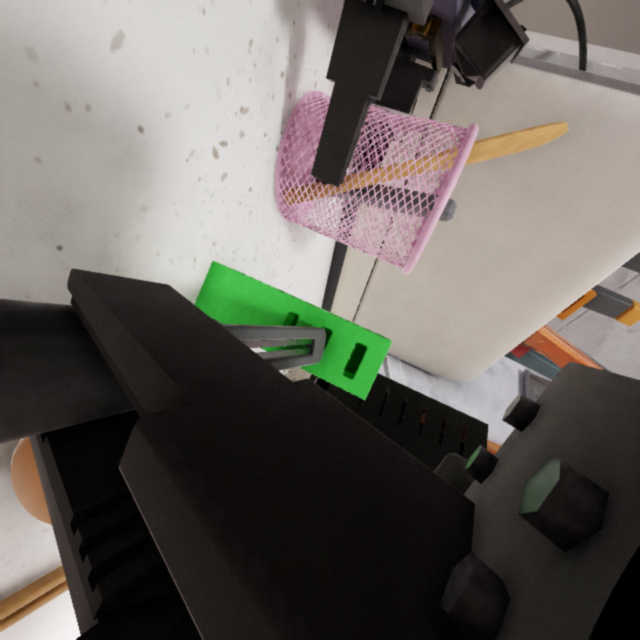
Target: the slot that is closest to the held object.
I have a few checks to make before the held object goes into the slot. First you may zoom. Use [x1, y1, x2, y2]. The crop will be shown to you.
[250, 280, 390, 420]
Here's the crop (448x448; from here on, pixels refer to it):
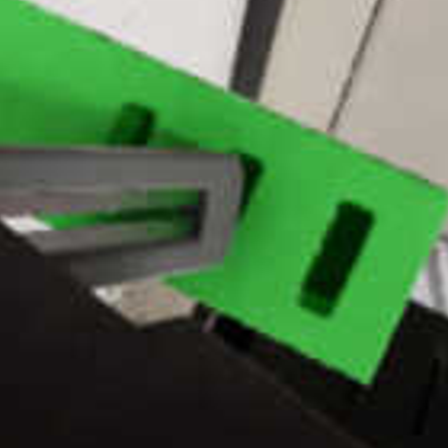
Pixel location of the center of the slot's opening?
[225, 206]
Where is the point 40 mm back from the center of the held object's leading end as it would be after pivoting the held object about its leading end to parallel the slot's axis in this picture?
[153, 237]
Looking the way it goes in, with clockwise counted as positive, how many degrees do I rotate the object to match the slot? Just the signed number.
+14
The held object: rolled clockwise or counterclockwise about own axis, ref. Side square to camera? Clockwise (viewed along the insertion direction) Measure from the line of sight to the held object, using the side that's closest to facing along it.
Clockwise
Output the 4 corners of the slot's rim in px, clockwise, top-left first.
[230, 146], [266, 162], [219, 267], [184, 250]
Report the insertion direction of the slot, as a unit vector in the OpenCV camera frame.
[0.18, 0.02, 0.98]
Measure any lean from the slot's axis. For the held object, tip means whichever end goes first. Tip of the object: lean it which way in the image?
Left
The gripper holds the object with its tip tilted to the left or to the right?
The tip is tilted to the right.
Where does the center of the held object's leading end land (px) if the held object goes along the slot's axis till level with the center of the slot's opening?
[226, 207]
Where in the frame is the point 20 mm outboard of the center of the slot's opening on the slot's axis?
[195, 218]
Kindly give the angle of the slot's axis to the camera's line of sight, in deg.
11°
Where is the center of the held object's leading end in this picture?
[225, 207]
